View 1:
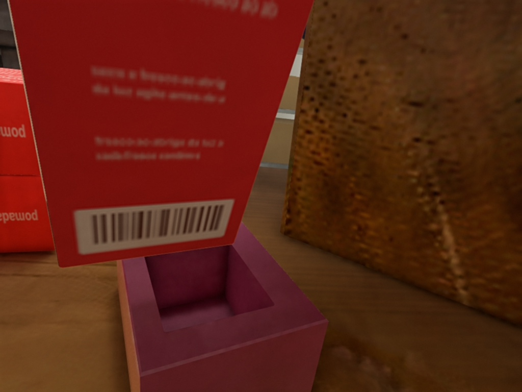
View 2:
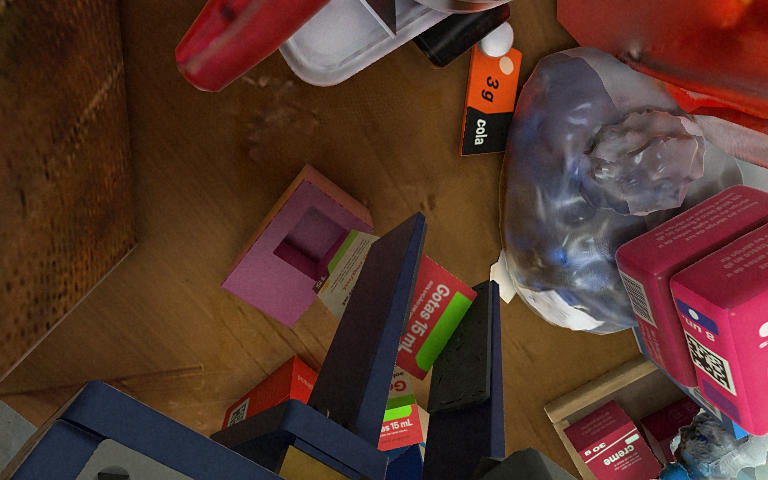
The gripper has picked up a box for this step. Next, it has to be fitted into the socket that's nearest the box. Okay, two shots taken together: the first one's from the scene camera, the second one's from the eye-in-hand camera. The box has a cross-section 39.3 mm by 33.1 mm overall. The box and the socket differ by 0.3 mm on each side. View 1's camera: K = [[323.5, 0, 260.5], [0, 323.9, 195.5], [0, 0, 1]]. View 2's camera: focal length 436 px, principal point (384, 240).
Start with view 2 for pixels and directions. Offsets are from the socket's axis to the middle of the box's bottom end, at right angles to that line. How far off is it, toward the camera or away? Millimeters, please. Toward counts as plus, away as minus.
-4 mm
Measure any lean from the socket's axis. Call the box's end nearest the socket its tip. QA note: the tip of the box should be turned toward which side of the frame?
Right
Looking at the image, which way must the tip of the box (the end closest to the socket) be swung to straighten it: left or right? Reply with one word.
right
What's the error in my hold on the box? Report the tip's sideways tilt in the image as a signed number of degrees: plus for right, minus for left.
-12°
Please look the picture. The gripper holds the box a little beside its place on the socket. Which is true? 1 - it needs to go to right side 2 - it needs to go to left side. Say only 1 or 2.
2
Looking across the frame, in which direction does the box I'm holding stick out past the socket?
To the right.
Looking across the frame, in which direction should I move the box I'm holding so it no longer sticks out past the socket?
To the left.
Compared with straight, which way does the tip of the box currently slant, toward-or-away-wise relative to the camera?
Away from the camera
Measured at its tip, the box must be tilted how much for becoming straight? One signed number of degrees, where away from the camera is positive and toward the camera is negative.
-16°
